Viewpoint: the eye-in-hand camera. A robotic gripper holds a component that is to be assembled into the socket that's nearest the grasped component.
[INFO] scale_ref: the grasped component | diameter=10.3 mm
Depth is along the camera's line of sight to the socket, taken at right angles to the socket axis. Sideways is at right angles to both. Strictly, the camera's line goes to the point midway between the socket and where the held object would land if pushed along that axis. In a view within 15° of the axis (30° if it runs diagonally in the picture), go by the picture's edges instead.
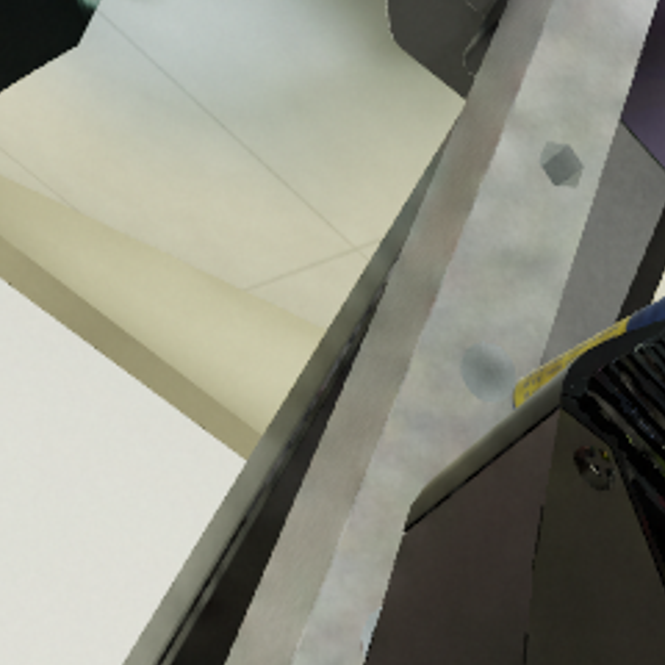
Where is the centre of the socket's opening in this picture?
(488,371)
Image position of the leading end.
(534,404)
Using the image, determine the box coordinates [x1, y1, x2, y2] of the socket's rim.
[460, 342, 515, 402]
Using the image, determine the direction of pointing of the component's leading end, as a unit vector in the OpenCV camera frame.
[-0.59, 0.36, 0.72]
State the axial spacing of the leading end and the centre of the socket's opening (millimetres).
12.3 mm
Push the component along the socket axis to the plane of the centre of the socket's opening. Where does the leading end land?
(500,420)
